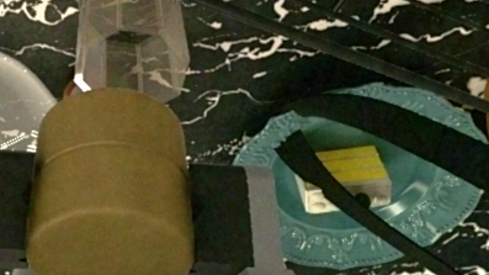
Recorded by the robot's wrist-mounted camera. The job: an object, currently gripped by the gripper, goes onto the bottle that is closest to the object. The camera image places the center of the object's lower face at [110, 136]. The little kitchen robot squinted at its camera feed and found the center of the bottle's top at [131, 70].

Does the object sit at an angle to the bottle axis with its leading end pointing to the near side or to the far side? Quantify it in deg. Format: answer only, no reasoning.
5 degrees to the near side

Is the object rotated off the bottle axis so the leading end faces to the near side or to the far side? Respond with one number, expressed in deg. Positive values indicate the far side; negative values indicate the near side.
-5

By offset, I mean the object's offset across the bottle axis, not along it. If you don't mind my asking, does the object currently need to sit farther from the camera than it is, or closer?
closer

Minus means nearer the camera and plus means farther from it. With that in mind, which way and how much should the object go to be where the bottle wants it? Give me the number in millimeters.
-10.0 mm

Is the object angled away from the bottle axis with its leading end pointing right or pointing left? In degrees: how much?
1 degree right
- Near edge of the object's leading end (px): [108, 85]
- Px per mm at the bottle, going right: 4.9
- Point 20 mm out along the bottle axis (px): [134, 143]
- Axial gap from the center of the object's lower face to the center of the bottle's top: 8.3 mm
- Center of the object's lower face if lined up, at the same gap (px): [132, 98]
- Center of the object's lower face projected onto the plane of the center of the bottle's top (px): [110, 108]
